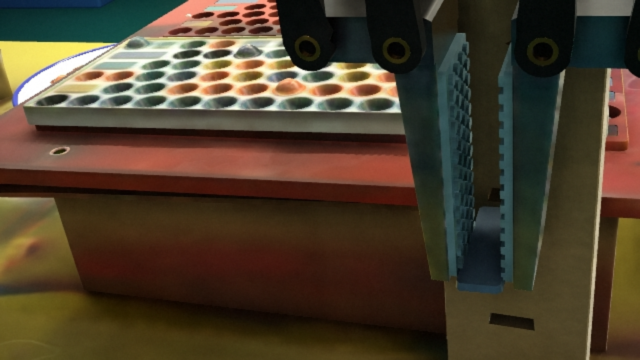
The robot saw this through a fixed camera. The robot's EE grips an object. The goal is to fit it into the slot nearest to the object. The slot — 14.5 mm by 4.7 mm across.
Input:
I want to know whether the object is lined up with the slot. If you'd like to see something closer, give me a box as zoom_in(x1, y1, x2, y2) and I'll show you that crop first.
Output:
zoom_in(450, 150, 630, 330)
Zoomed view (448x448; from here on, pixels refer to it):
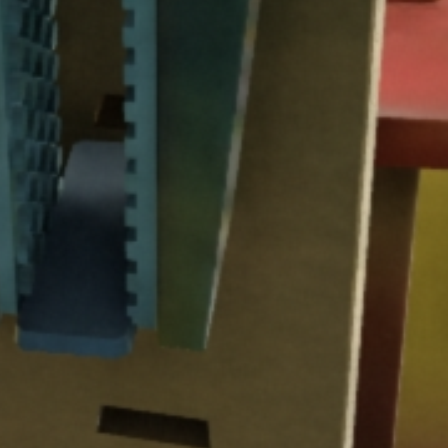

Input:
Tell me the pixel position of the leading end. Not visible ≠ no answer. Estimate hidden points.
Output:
[124, 148]

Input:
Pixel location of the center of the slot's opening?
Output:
[156, 115]

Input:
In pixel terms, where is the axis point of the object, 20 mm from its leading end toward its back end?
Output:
[93, 257]

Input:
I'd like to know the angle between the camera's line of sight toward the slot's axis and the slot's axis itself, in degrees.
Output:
32

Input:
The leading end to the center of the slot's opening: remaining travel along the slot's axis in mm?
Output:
5 mm

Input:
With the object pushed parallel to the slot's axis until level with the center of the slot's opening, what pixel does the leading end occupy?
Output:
[131, 127]

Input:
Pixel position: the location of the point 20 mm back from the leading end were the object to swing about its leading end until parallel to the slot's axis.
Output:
[92, 243]

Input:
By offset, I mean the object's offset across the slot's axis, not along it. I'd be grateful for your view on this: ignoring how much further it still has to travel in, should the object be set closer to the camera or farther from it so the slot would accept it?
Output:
closer

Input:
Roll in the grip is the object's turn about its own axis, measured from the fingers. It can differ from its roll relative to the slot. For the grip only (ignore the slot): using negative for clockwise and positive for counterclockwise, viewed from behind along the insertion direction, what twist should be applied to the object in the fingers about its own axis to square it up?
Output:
-3°

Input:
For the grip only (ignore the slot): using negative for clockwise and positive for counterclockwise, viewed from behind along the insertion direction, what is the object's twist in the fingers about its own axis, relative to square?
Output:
3°

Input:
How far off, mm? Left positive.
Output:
2 mm

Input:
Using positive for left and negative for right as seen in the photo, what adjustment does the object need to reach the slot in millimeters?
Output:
-2 mm

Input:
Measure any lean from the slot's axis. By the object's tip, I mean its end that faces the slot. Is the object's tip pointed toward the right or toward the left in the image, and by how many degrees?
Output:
Toward the left, 2°

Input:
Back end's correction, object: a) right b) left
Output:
b

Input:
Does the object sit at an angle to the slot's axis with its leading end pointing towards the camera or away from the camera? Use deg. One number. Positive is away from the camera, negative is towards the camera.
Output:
-5

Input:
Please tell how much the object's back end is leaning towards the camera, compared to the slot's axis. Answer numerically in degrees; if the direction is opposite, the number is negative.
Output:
-5

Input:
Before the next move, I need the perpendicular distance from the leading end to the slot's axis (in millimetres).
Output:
3
